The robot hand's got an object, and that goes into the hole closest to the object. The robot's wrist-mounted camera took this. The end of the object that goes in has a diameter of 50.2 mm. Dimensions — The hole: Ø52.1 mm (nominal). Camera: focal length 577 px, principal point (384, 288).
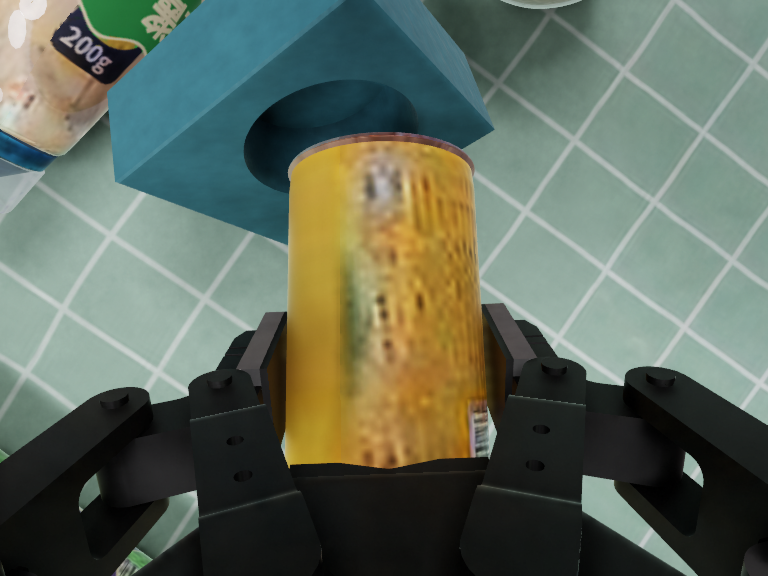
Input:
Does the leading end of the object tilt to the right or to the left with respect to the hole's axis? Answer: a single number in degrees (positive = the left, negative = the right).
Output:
-14.1
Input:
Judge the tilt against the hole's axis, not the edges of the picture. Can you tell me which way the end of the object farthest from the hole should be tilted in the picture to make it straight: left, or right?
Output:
Right
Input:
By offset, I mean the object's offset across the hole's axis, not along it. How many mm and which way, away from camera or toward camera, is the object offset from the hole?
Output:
6.5 mm toward the camera.
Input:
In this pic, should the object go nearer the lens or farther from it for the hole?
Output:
Farther
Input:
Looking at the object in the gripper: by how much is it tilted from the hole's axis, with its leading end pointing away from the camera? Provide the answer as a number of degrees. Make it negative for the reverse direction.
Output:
-10.1
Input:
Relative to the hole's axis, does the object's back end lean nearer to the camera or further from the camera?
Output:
further
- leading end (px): (381, 173)
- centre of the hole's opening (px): (333, 145)
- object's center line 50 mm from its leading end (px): (385, 357)
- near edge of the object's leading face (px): (368, 131)
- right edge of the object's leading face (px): (474, 168)
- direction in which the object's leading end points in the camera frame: [-0.02, -0.98, 0.19]
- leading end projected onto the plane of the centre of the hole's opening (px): (365, 121)
